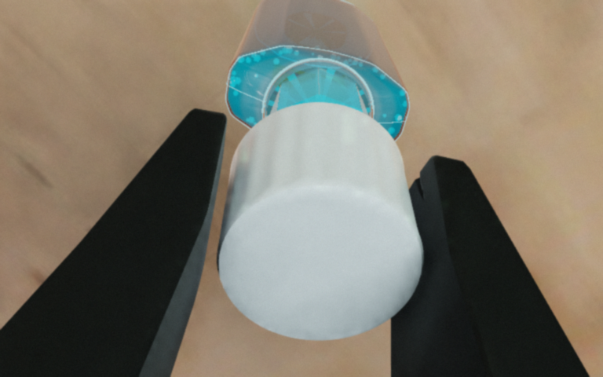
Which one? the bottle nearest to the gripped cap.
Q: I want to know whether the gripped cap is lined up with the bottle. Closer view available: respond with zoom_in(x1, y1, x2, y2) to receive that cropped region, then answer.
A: zoom_in(110, 40, 410, 340)
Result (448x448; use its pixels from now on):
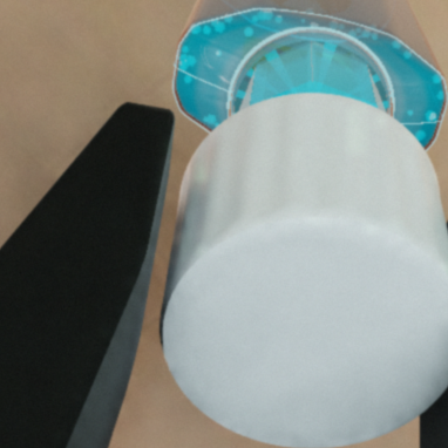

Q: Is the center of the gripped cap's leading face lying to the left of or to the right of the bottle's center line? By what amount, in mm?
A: 0.5 mm left

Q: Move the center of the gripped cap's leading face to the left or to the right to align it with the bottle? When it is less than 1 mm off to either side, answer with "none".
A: none

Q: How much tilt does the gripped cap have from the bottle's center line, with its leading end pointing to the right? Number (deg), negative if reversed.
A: 0

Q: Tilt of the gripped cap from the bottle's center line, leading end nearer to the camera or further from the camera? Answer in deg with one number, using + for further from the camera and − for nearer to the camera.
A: -5

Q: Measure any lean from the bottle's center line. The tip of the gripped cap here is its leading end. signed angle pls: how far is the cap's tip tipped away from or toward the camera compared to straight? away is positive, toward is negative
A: -5°

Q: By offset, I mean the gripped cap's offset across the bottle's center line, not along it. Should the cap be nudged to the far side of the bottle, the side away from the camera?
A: Yes

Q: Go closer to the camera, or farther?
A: Farther.
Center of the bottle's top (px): (313, 162)
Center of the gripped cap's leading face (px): (309, 209)
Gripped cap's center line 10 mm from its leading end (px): (311, 276)
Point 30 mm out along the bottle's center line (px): (318, 329)
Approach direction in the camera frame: [0.02, -0.47, 0.88]
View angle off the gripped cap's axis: 32 degrees
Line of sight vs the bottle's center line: 24 degrees
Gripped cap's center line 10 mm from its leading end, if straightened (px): (310, 267)
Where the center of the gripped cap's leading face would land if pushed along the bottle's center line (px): (308, 148)
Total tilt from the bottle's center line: 5 degrees
